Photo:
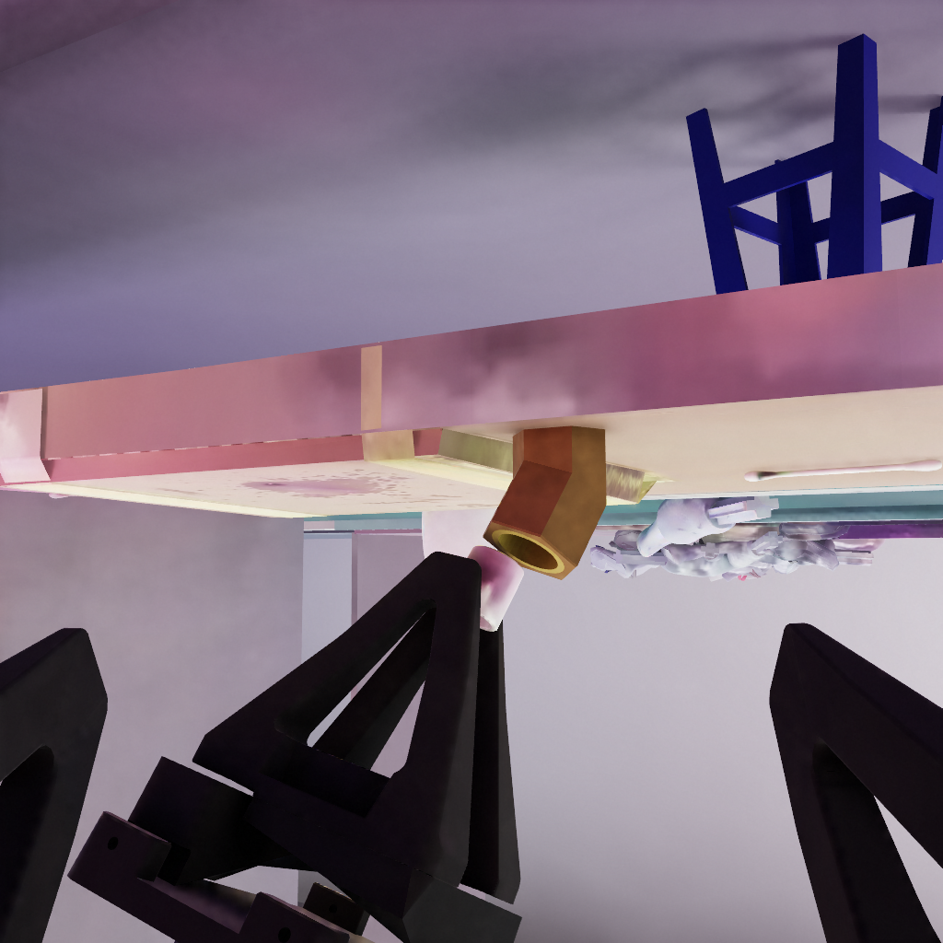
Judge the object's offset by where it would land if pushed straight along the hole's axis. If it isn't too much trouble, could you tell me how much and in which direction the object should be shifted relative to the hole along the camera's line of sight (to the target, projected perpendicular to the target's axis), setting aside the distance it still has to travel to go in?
7.8 mm toward the camera
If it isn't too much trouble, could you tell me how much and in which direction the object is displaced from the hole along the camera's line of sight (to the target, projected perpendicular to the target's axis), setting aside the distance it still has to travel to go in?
7.8 mm away from the camera
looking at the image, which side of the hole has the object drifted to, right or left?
left
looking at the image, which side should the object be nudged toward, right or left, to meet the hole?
right
